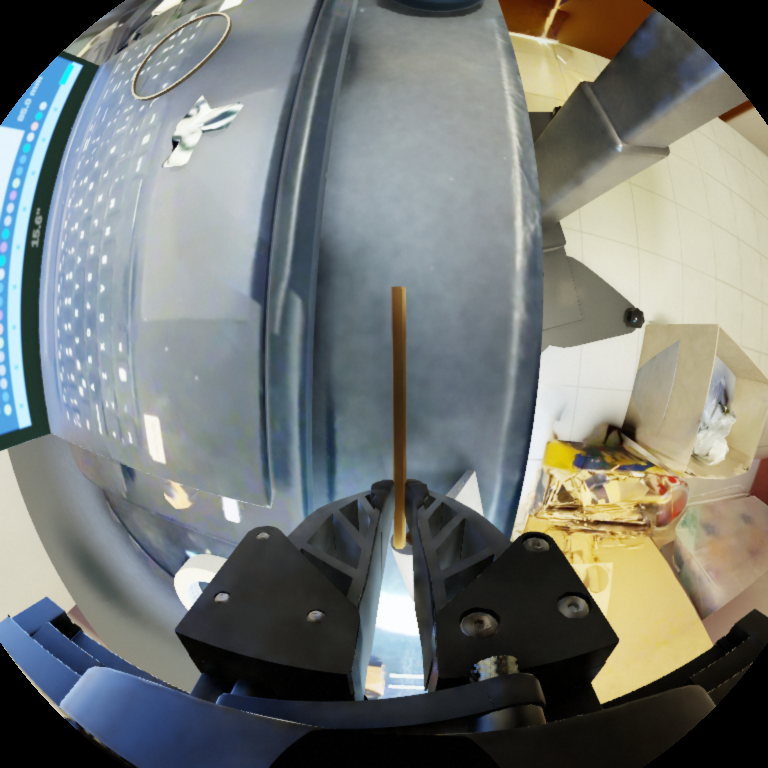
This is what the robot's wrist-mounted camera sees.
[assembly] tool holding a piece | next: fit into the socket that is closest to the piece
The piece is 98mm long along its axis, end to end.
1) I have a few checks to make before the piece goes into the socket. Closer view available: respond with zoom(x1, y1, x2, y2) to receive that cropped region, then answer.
zoom(330, 460, 460, 590)
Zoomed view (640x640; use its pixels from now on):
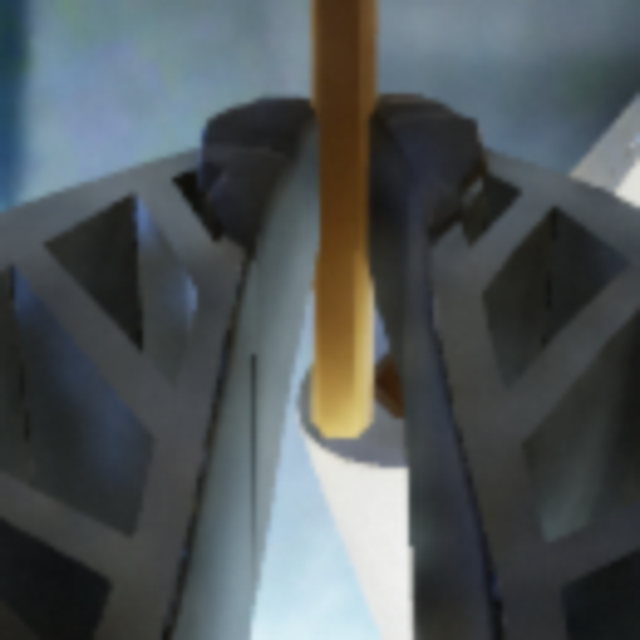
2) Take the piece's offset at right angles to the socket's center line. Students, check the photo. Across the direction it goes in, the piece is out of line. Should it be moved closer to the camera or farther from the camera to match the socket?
Farther
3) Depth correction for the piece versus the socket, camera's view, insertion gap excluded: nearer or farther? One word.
farther
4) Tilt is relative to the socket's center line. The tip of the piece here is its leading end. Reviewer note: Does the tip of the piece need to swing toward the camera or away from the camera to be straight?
The tip needs to swing 3° toward the camera.
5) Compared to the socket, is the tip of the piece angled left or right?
Left.
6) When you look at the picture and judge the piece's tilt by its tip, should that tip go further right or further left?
The tip should go further right.
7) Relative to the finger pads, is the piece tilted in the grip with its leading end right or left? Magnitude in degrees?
0°
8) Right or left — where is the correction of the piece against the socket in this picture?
Right
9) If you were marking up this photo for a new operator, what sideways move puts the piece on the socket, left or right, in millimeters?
Right, 8.6 mm
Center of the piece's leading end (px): (342, 421)
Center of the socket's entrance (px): (433, 372)
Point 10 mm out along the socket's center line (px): (406, 284)
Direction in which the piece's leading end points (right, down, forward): [0.02, 0.98, 0.20]
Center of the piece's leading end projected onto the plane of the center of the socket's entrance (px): (350, 445)
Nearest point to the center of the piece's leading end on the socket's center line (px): (426, 349)
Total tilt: 15°
